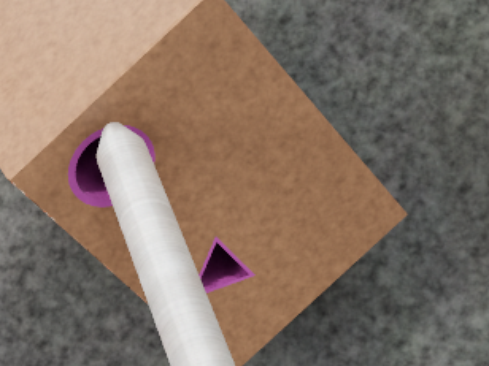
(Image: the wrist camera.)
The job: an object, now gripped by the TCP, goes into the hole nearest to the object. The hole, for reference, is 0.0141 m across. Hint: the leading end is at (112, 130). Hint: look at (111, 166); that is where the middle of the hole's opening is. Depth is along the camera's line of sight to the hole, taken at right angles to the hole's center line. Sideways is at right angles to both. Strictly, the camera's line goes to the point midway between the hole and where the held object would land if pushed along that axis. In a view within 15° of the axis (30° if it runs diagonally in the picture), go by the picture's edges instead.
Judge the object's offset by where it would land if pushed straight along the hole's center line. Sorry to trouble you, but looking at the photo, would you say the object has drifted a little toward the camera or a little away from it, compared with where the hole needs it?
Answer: toward
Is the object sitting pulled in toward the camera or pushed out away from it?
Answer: Pulled in toward the camera, 7.7 mm.
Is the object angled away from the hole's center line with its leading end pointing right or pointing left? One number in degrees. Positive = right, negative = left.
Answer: +11
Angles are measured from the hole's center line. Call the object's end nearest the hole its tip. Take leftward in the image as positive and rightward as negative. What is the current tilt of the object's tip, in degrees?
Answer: -11°
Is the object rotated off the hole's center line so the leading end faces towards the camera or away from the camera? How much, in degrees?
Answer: towards, 1°
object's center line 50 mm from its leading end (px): (183, 315)
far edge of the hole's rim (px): (131, 190)
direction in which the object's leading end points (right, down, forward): [-0.25, -0.61, 0.75]
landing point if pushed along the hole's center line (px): (108, 125)
